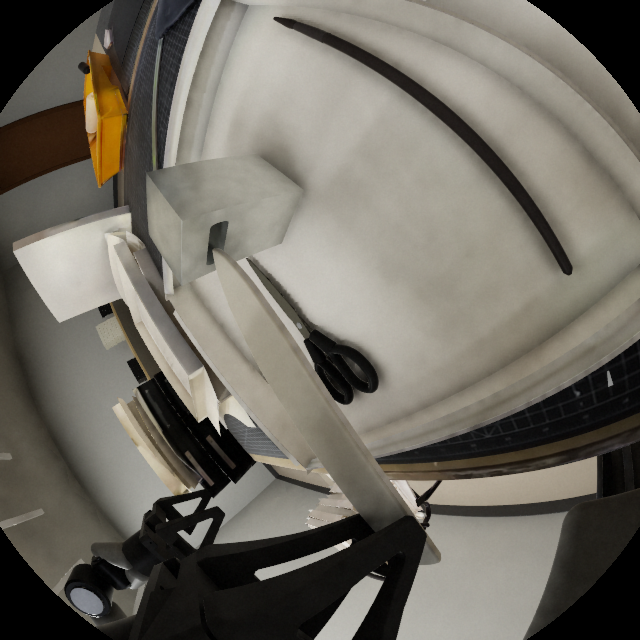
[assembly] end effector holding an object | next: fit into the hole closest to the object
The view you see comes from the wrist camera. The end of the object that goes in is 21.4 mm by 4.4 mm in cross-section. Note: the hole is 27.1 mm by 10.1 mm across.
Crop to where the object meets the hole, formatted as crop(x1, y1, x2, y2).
crop(160, 160, 370, 370)
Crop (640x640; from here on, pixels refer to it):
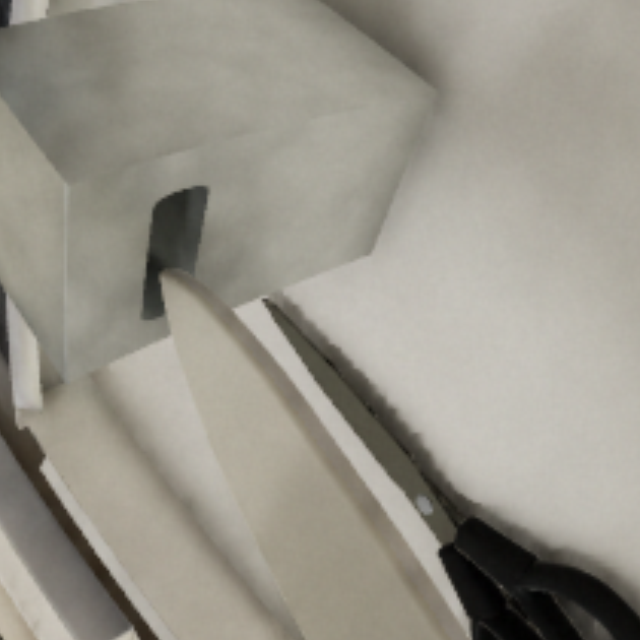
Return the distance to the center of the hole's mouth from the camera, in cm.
13.1 cm
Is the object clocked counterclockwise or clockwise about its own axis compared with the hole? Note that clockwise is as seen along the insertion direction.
clockwise
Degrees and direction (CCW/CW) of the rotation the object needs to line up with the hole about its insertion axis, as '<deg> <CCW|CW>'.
15 CCW
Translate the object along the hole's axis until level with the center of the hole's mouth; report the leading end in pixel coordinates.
(167,268)
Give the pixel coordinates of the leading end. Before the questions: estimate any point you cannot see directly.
(169,269)
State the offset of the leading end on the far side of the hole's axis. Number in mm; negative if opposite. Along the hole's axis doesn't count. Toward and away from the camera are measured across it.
1.5
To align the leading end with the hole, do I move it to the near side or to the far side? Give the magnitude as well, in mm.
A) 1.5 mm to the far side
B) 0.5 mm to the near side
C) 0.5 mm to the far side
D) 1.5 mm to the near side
D
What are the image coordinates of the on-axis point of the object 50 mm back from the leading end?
(314,531)
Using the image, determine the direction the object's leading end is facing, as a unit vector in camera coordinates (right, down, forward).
[-0.54, -0.81, 0.21]
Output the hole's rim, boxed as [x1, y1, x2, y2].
[141, 186, 208, 320]
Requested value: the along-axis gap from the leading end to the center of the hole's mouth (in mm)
0.4 mm
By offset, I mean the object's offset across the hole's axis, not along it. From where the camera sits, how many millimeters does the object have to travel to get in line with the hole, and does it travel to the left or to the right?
1.8 mm, to the right
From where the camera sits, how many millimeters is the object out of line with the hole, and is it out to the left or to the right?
1.8 mm, to the left
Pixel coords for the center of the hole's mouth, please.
(172,256)
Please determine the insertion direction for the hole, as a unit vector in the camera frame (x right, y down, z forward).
[-0.68, -0.72, 0.16]
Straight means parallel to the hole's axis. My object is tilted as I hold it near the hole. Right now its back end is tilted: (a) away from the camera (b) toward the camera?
b
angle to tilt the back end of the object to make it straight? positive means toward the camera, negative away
-2°
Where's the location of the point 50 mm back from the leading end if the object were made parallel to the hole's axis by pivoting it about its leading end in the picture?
(364,497)
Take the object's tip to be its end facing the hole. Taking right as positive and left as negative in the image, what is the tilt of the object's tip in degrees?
10°
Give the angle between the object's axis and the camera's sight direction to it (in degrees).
53 degrees
